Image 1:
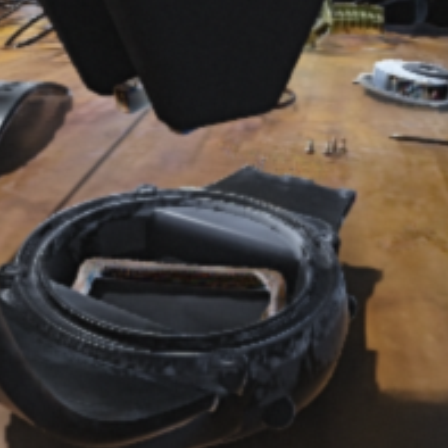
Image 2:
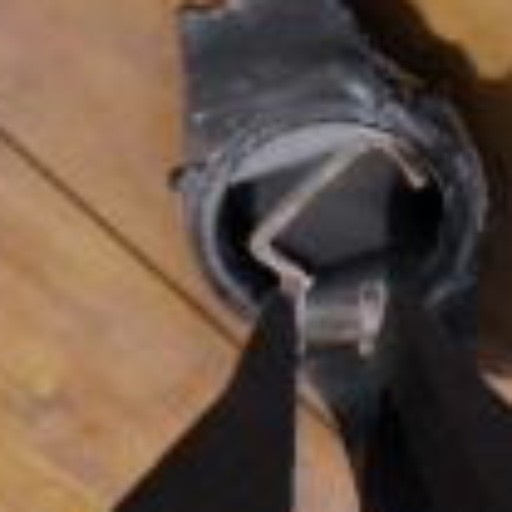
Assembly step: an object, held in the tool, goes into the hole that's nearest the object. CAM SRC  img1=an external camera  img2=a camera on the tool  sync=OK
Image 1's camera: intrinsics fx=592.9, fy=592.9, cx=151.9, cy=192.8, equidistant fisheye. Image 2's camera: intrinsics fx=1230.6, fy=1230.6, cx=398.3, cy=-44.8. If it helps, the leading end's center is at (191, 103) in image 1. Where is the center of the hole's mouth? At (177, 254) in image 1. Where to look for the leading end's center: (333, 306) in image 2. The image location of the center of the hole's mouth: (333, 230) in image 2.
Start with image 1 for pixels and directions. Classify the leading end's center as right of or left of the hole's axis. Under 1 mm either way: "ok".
right

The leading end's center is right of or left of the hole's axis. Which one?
right

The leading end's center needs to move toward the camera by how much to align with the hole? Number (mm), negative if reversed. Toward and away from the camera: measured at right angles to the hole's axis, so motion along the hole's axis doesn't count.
1

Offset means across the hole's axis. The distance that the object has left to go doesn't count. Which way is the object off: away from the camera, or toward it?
away

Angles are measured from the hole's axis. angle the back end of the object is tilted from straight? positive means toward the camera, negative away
+7.9°

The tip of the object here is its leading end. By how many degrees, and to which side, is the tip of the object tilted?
11.0° to the right

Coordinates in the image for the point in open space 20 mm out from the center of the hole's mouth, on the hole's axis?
(180, 112)

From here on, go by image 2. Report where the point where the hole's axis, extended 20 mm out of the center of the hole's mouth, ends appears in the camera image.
(334, 313)

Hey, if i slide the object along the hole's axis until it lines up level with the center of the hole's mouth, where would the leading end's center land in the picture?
(332, 219)

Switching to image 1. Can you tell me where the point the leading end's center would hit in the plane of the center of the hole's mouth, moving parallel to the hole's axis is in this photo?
(187, 249)

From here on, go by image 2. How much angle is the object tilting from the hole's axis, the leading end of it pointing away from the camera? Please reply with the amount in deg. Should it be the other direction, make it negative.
-13.5

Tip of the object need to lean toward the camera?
No
